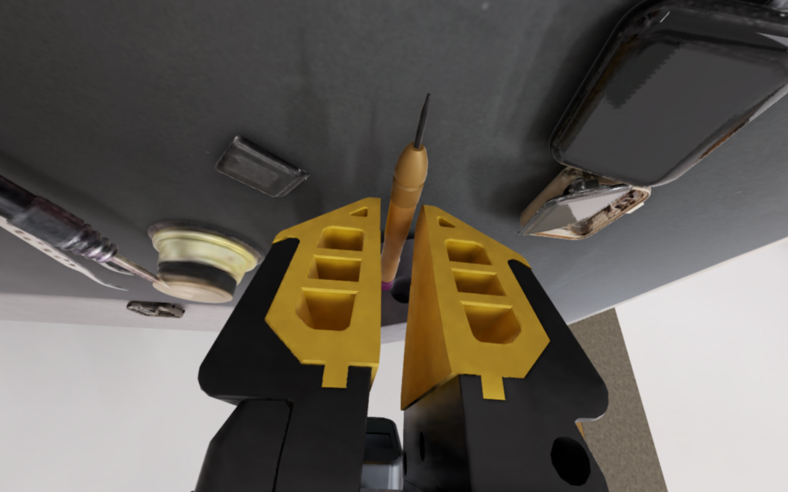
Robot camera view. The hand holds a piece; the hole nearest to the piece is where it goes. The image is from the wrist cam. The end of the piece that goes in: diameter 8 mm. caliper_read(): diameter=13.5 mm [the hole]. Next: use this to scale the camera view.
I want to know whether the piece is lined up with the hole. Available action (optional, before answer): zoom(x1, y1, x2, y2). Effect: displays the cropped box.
zoom(330, 230, 440, 340)
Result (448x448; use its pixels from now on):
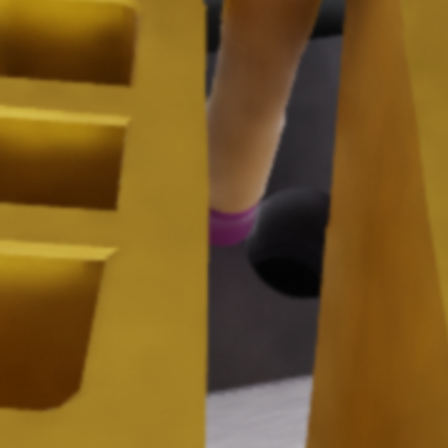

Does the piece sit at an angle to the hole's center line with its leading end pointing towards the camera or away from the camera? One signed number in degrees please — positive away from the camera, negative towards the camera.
-4.9

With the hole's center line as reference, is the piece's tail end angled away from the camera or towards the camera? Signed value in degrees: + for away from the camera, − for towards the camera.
+4.9

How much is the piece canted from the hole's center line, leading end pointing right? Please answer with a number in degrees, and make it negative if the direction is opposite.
-1.2

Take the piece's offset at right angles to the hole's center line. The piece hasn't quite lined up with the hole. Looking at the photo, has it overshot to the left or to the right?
It has overshot to the left.

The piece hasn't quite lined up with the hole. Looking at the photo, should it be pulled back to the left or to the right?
It should be pulled back to the right.
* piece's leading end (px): [220, 217]
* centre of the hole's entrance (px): [302, 241]
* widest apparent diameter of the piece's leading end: 67 px
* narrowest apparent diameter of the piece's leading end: 61 px
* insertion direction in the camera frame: [-0.08, 0.45, 0.89]
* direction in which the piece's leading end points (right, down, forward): [-0.12, 0.51, 0.85]
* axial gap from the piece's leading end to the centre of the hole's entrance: 1.6 mm
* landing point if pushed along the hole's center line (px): [220, 221]
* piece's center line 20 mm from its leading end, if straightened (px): [231, 150]
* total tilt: 5.0°
